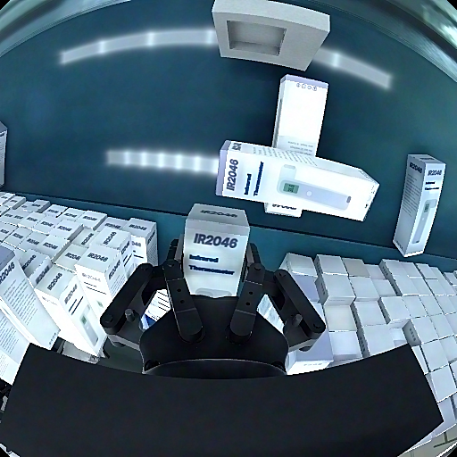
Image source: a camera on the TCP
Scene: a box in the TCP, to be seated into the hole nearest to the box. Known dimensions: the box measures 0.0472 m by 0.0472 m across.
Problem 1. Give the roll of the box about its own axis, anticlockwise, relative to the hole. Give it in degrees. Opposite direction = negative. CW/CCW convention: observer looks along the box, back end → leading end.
-5
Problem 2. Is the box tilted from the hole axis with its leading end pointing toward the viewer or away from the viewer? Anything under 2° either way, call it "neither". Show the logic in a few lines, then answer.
If it were straight, the box would be seen about 100° from end-on
It's seen about 107° from end-on
Its back end leans 107 - 100 = 7° away from the viewer, so its leading end points toward the viewer
Answer: Toward
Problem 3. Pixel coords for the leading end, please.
(219, 213)
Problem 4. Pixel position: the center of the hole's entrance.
(255, 39)
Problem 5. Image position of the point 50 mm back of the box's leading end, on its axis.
(211, 265)
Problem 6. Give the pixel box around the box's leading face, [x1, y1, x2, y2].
[185, 202, 250, 227]
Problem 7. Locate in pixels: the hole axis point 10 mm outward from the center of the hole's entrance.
(253, 47)
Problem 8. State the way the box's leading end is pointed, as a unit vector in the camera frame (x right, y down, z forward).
[0.15, -0.93, -0.34]
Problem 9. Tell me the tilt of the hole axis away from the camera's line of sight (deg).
53°
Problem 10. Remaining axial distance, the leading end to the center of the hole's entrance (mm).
163.2 mm
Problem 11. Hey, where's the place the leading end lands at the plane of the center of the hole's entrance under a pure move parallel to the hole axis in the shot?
(248, 37)
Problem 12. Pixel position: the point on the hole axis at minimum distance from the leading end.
(225, 214)
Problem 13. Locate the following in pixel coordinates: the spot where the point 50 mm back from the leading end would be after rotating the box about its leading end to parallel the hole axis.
(210, 268)
